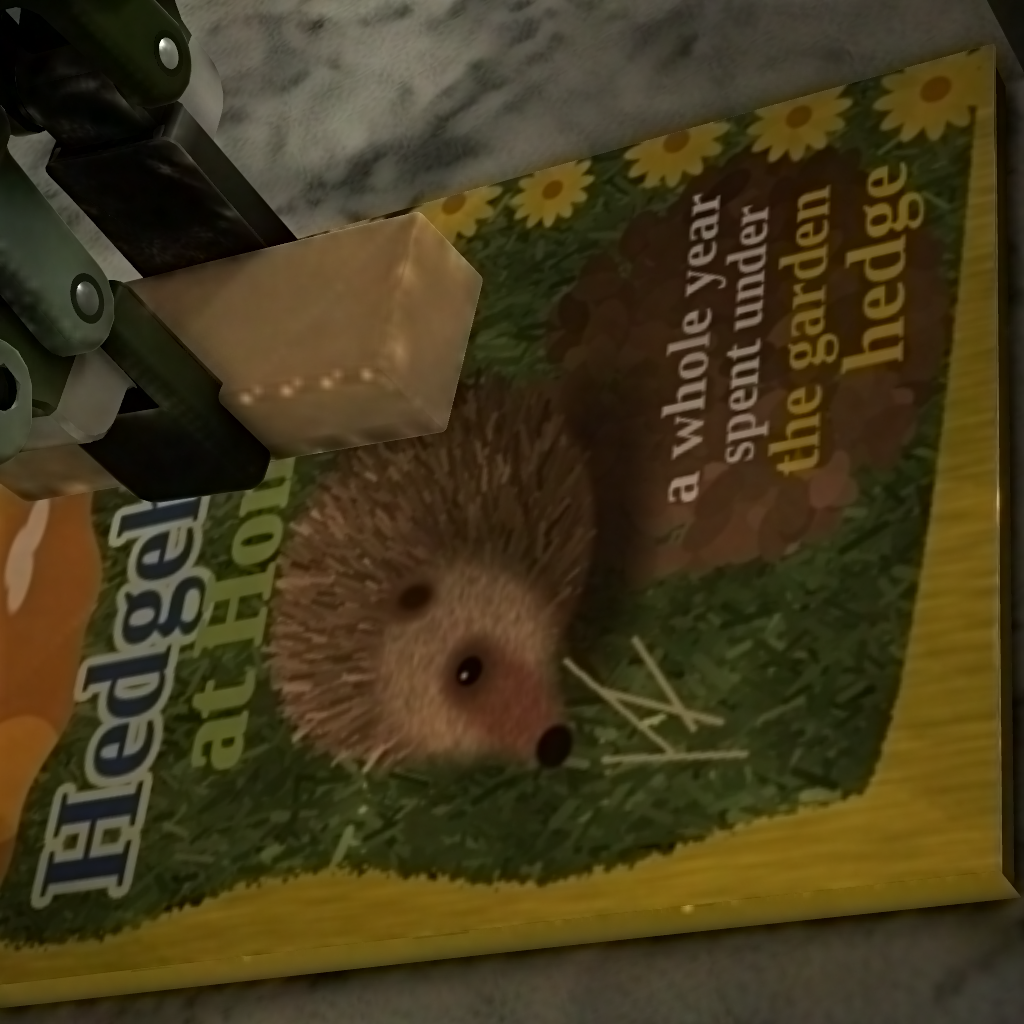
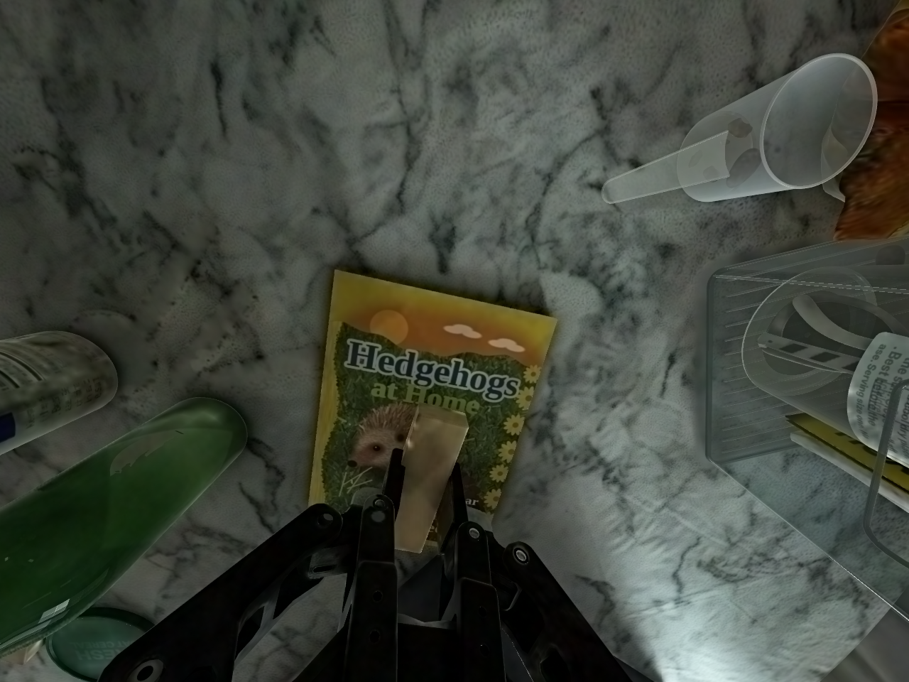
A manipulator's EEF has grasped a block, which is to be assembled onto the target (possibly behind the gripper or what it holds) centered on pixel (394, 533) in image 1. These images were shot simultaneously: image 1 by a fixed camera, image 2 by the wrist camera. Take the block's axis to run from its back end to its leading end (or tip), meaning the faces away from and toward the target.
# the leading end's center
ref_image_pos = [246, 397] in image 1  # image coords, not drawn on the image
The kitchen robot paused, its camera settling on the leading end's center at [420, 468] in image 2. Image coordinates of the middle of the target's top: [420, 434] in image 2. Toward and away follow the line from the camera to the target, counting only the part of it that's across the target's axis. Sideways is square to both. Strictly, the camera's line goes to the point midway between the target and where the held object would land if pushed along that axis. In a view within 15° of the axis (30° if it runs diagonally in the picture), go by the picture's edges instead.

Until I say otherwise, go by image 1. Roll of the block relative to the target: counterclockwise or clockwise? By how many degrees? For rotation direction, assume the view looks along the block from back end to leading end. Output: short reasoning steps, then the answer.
Across its leading end, its midline runs from [222, 473] to [269, 324]
Matched to the target, that would run from [230, 471] to [261, 326]
So it's rolled about 7° clockwise
Final answer: Clockwise, 7°
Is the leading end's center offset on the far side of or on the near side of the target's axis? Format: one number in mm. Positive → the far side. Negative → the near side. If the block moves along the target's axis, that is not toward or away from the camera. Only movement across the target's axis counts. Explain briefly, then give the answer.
Image 1: leading end at [246, 397], target at [394, 533]
Image 2: leading end at [420, 468], target at [420, 434]
Let g be the gap along the axis, d the offset away from image 1's camera, and s the offset downward in image 1
s ≈ 1.0 mm
In image 1 it looks 27.7 mm out along the axis: 0.71 g + 0.7 d = 27.7
In image 2 it looks 17.6 mm out along the axis: 0.56 g - 0.51 d - 0.66 s = 17.6
Solving: g = 35.7 mm, d = 3.4 mm
Final answer: 3.4
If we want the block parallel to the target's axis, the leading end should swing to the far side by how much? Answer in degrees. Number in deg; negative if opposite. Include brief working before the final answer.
If it were straight, the block would be seen about 51° from end-on
It's seen about 54° from end-on
Its back end leans 54 - 51 = 3° to the far side, so its leading end points to the near side
Final answer: 3
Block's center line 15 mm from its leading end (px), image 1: [177, 335]
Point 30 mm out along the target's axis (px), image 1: [284, 425]
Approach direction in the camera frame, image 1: [0.47, 0.51, 0.72]
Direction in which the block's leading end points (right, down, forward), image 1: [0.53, 0.51, 0.68]
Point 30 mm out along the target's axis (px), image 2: [417, 465]
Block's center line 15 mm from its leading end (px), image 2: [420, 488]
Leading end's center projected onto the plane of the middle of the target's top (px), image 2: [423, 430]
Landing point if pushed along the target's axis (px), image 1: [379, 527]
